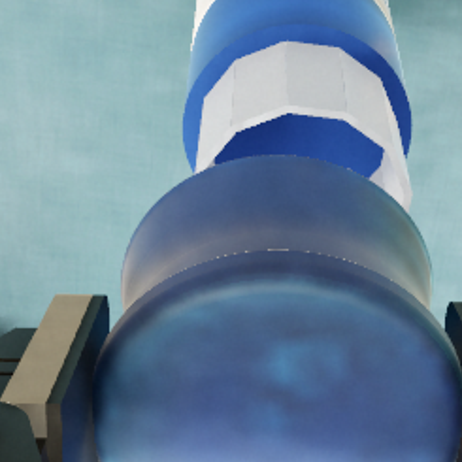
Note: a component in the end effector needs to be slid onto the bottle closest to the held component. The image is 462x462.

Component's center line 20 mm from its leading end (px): [276, 373]
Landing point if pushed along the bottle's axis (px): [275, 181]

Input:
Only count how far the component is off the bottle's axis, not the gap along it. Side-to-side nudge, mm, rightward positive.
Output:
4.2 mm

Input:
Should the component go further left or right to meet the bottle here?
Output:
right
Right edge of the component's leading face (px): [432, 287]
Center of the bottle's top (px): [300, 206]

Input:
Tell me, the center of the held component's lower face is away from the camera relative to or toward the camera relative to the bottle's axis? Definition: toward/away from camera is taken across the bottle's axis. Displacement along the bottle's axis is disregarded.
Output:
Toward
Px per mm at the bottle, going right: 5.6
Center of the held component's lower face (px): [276, 291]
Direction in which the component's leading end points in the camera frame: [0.02, -0.53, 0.85]

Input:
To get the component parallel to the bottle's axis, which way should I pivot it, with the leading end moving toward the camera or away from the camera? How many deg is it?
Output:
Toward, 1°
